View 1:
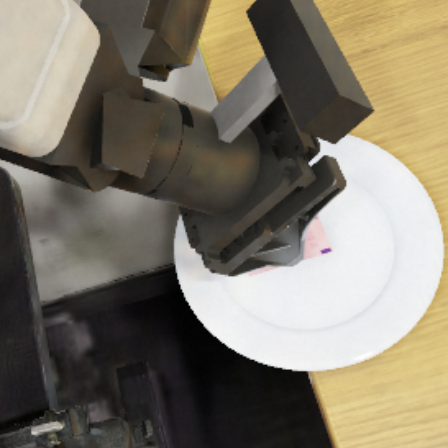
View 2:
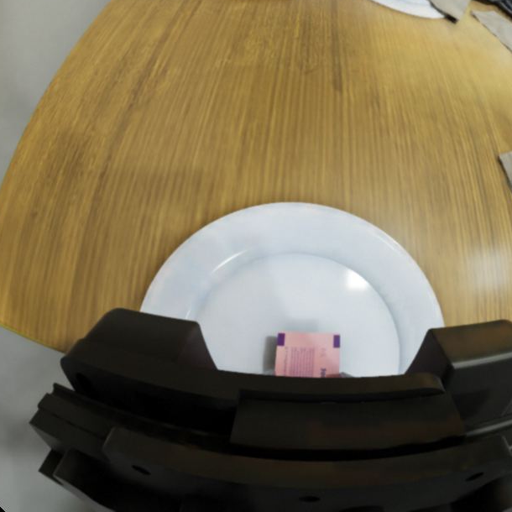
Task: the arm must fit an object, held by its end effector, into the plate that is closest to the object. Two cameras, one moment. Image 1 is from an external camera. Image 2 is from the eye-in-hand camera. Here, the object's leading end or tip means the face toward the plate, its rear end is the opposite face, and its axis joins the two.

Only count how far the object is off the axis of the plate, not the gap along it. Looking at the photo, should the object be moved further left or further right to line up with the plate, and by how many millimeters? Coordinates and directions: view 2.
Further left, 2.0 mm

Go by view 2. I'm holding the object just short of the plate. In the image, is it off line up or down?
down

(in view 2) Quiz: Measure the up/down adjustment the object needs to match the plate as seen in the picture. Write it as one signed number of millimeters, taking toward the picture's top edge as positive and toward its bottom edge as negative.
+14.7 mm

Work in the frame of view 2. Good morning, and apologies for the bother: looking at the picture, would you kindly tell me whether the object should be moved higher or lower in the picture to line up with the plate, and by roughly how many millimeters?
Higher, by 14.7 mm

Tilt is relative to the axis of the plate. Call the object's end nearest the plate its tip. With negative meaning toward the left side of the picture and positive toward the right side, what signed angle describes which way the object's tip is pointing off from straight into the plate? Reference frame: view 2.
+9°
